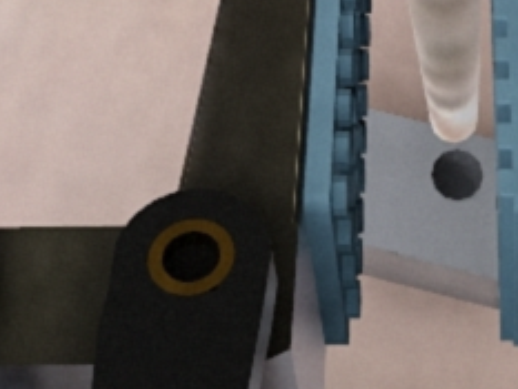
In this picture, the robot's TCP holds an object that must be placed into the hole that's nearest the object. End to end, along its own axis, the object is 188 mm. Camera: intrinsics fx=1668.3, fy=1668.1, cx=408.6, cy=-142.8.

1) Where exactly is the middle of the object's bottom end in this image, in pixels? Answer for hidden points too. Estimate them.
(454, 119)
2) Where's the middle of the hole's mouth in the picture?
(457, 174)
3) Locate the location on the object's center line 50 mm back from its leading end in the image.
(447, 41)
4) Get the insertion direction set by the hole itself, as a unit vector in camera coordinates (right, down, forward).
[-0.03, 0.41, 0.91]
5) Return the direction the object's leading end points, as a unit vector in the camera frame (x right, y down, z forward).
[0.04, 0.38, 0.92]
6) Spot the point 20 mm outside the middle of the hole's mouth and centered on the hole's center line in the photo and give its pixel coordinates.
(462, 150)
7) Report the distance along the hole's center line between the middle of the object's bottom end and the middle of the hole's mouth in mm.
Unclear when looking along the axis: about 27 to 62 mm. A side view would settle it.
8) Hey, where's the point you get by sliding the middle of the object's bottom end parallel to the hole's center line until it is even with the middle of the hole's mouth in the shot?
(445, 164)
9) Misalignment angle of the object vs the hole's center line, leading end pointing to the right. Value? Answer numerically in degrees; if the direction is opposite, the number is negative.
4
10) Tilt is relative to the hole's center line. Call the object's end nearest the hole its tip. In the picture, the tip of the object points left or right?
right
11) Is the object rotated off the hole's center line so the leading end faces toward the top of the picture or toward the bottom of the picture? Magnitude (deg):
up, 1°
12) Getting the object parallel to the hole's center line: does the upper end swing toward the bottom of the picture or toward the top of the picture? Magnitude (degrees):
up, 1°
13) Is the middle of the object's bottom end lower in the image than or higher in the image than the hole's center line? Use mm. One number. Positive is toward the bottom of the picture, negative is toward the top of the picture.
-2
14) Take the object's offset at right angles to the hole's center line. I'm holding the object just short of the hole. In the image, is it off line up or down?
up
